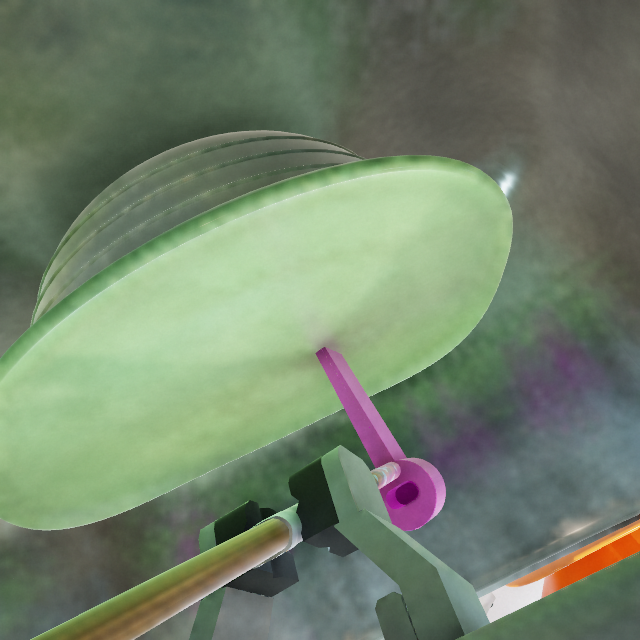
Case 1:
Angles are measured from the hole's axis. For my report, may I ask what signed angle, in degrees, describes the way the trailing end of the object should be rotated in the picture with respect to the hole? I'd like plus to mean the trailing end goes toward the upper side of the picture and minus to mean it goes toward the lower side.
+3°
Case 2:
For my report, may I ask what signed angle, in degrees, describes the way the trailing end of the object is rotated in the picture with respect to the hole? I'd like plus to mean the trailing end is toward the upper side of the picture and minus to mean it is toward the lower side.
-3°
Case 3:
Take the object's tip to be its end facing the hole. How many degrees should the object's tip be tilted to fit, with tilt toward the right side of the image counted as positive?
2°
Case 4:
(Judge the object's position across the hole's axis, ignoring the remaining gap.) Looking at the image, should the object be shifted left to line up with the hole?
No
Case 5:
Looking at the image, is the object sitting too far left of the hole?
Yes
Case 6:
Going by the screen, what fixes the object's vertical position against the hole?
Bring it lower
